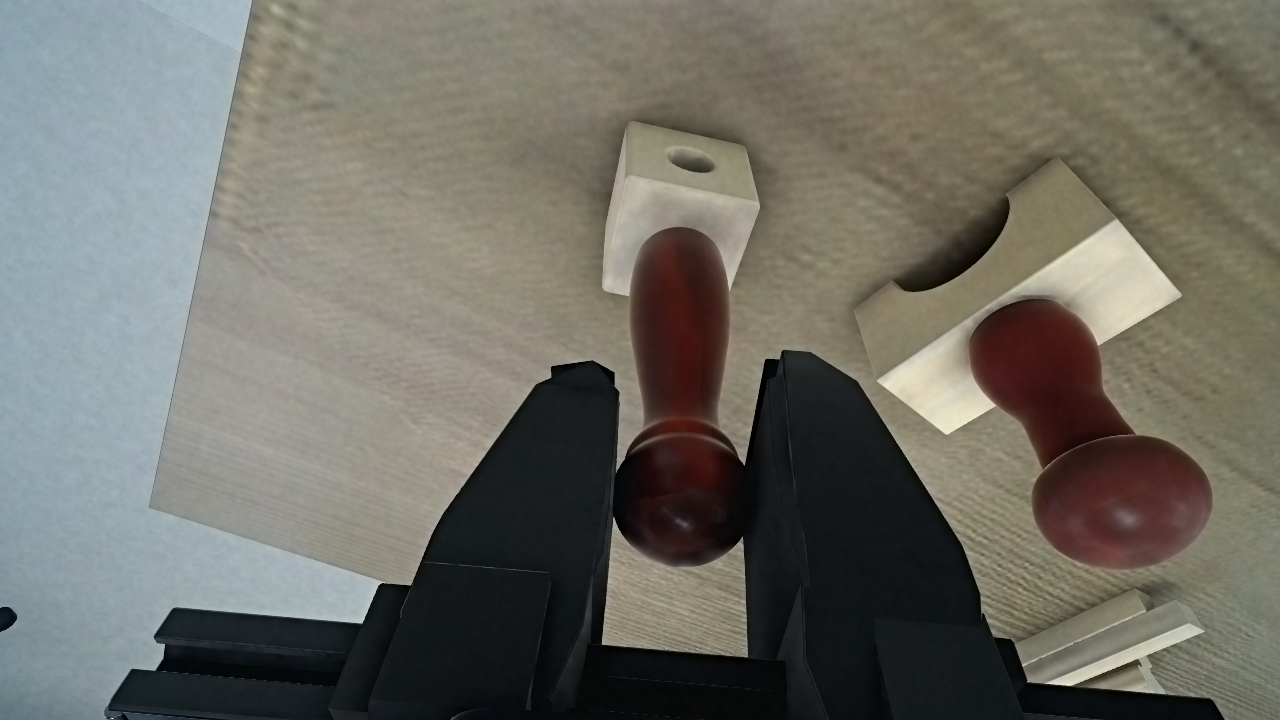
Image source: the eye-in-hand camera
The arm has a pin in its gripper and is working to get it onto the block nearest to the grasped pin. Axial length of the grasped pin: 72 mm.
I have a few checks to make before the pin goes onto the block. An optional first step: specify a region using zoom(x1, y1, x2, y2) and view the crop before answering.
zoom(430, 80, 900, 550)
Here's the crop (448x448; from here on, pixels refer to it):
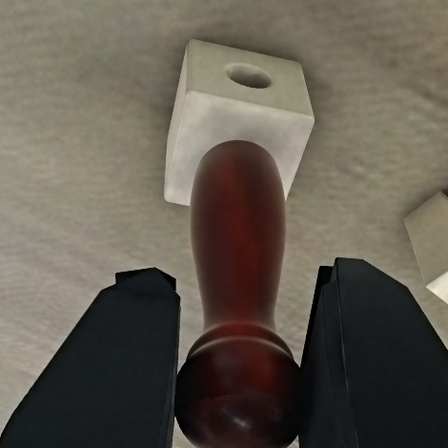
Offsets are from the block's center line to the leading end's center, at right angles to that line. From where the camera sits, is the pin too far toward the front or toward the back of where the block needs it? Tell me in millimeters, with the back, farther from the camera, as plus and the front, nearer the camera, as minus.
-2.1 mm
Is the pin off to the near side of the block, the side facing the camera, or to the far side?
near
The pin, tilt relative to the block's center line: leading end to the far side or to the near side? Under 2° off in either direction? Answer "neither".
far side
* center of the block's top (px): (235, 163)
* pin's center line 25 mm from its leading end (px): (238, 241)
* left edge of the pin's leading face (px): (195, 177)
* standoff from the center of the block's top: 8.3 mm
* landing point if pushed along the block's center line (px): (236, 155)
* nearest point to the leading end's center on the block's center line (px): (235, 184)
